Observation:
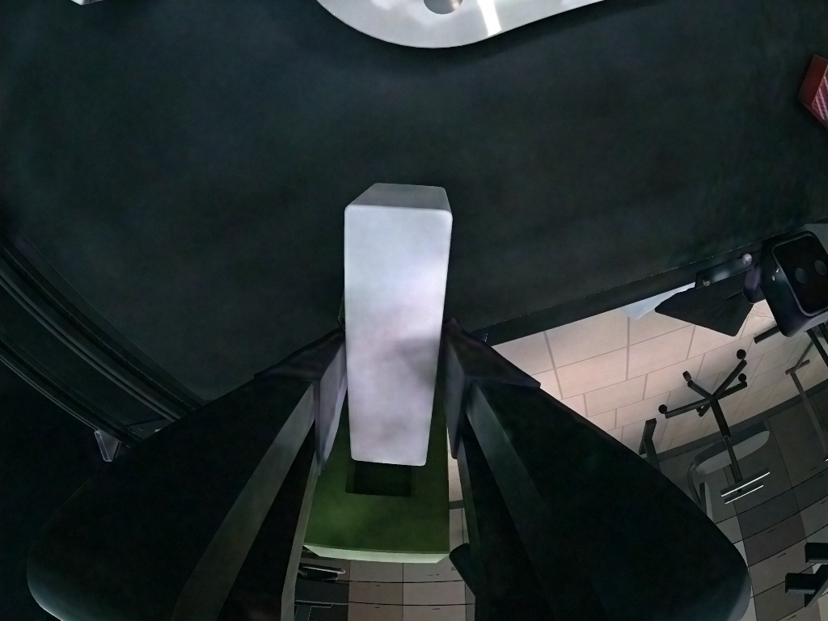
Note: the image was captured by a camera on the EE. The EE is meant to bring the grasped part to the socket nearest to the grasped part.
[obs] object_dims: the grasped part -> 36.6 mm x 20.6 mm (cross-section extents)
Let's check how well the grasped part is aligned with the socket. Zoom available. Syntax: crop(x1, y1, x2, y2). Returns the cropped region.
crop(200, 80, 700, 580)
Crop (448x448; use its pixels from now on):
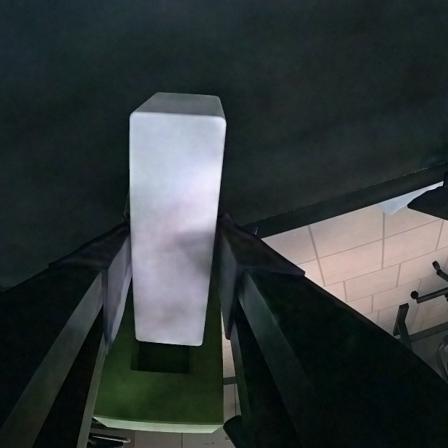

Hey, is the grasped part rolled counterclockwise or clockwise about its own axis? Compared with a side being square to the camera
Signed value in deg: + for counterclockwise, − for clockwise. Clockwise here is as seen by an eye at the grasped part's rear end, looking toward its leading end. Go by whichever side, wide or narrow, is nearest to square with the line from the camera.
-3

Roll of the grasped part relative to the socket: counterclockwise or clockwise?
Clockwise

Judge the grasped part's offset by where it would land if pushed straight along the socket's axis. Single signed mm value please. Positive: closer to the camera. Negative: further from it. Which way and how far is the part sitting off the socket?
-3.4

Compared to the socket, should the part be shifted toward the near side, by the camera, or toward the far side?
Toward the near side, 3.4 mm.

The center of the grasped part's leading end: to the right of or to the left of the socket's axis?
Right

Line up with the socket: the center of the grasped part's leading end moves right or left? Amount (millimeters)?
Left, 3.1 mm

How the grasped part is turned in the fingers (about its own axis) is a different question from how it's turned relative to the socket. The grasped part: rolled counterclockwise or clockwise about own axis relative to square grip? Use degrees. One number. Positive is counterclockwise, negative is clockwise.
-4

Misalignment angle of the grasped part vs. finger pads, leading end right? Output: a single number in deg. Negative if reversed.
1

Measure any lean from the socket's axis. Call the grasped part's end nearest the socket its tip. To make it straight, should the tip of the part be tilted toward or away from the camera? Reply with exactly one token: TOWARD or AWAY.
AWAY

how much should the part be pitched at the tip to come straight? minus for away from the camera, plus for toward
-21°
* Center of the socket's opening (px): [164, 323]
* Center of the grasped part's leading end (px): [173, 305]
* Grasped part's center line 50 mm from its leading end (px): [179, 168]
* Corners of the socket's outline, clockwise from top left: [139, 278], [194, 281], [193, 373], [130, 370]
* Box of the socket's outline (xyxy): [130, 278, 194, 373]
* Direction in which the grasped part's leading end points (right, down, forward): [-0.06, 0.90, 0.43]
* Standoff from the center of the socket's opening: 8.4 mm
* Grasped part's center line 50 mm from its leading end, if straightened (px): [179, 208]
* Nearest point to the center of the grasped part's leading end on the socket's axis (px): [164, 313]
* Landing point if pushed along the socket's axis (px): [173, 315]
